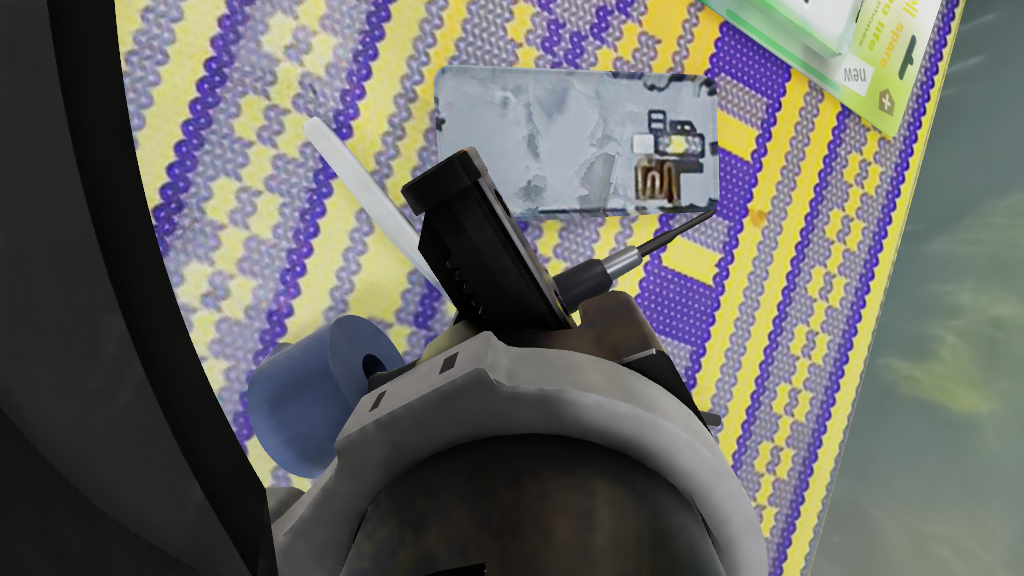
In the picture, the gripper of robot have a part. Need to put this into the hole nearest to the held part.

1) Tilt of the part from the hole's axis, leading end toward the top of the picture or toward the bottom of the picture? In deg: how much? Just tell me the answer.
down, 1°
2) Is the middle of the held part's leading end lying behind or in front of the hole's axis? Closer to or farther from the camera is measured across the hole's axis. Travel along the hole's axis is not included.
in front
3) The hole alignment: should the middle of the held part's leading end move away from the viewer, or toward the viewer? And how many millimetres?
away, 10.2 mm
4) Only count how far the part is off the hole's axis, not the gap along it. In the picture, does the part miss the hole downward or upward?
It misses downward in the picture.
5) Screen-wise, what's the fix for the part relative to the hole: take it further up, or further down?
Take it further up on the screen.
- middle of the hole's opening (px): (376, 373)
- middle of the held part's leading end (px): (380, 395)
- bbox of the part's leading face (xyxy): [366, 376, 394, 415]
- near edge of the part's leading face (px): (370, 401)
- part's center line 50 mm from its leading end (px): (499, 329)
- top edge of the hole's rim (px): (366, 354)
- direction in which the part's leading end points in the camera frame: [-0.86, 0.49, 0.17]
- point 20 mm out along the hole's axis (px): (419, 349)
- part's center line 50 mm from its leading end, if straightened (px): (499, 332)
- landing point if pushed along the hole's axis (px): (373, 399)
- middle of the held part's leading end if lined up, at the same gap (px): (383, 369)
